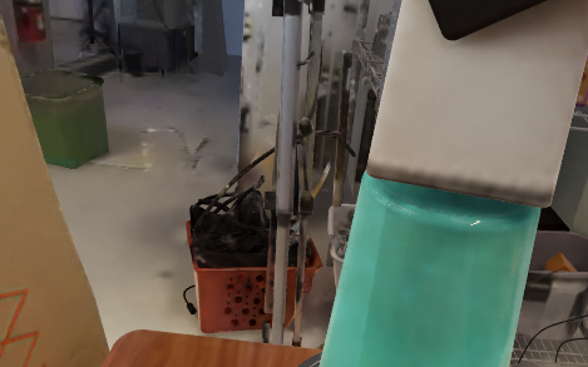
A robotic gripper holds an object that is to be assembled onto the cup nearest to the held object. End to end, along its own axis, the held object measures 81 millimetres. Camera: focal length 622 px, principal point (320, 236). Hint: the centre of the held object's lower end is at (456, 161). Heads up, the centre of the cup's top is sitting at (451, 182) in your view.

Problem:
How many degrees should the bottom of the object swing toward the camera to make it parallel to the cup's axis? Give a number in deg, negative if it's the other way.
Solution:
+1

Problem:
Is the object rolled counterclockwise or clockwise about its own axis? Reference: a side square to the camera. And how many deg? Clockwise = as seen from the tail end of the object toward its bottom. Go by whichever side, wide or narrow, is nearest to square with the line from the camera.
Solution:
4° counterclockwise

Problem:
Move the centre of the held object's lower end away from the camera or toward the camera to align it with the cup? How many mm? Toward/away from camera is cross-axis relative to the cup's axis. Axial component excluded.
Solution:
0.4 mm toward

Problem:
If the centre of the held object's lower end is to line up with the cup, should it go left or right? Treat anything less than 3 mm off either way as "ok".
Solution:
ok

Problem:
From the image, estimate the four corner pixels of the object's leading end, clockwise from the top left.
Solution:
(384, 123), (533, 148), (551, 211), (363, 177)

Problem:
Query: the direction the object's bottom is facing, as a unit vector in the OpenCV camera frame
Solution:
[-0.11, 0.87, 0.48]

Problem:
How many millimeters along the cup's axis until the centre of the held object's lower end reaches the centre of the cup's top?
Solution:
4.7 mm

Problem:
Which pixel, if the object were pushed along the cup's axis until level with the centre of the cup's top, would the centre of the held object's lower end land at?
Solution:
(452, 182)

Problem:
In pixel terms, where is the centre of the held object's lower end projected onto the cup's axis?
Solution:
(455, 162)

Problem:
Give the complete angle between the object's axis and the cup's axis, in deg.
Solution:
1
